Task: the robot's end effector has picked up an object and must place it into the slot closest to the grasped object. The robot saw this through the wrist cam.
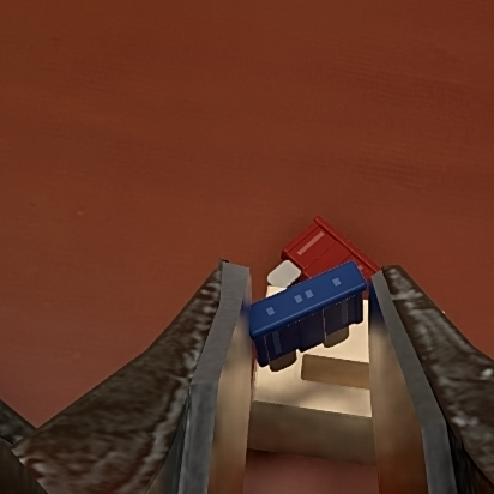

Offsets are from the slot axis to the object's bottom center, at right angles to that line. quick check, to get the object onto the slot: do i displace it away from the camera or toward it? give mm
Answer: away from the camera, 7 mm

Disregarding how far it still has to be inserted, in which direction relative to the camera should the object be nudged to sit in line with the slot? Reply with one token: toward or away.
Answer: away

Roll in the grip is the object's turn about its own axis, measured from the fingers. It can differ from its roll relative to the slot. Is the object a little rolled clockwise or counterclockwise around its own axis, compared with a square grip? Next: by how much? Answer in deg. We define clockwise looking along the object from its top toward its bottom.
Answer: Counterclockwise, 25°

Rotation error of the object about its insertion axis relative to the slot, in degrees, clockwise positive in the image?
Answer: -31

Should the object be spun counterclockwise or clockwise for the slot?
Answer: Clockwise

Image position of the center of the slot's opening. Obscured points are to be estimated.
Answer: x=354, y=373

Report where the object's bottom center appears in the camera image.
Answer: x=310, y=354

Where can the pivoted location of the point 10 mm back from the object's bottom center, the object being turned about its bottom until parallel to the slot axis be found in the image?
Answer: x=318, y=326

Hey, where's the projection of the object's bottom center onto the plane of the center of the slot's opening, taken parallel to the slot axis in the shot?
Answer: x=299, y=394
